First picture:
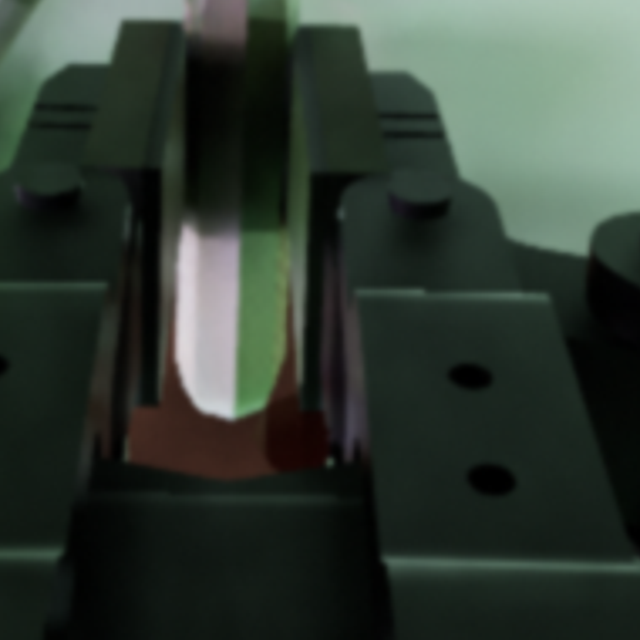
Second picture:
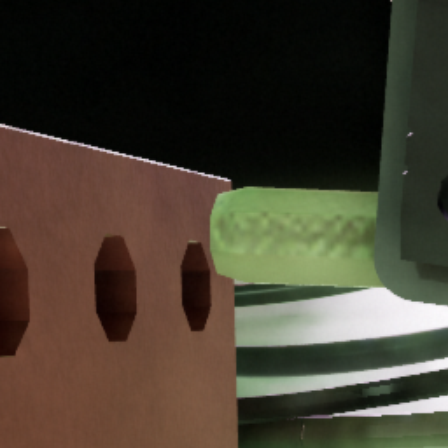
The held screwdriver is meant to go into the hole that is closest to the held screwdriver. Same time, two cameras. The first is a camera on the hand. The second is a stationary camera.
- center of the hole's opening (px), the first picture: (309, 433)
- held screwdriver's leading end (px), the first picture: (229, 385)
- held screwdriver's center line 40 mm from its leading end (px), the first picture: (236, 66)
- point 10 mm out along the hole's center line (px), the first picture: (309, 365)
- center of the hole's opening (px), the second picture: (116, 288)
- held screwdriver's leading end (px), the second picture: (222, 235)
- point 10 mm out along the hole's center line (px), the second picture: (196, 287)
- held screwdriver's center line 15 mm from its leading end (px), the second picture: (337, 238)
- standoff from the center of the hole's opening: 11.1 mm
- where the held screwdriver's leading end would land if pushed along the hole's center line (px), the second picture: (138, 235)
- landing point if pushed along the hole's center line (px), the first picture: (230, 461)
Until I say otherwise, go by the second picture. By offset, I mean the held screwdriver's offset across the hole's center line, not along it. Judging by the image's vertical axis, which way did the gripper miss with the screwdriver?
Up
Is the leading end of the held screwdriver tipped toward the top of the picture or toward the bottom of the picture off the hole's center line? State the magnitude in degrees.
up, 2 deg
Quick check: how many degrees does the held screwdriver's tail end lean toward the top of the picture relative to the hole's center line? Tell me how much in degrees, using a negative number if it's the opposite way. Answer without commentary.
-2
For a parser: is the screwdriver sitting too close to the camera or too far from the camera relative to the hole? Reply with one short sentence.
It is too far from the camera.
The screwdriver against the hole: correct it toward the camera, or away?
toward the camera
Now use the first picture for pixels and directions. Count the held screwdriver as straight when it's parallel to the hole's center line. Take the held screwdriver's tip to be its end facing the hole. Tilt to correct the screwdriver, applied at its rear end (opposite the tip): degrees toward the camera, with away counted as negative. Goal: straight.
2°
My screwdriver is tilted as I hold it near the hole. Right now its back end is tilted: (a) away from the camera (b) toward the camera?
a
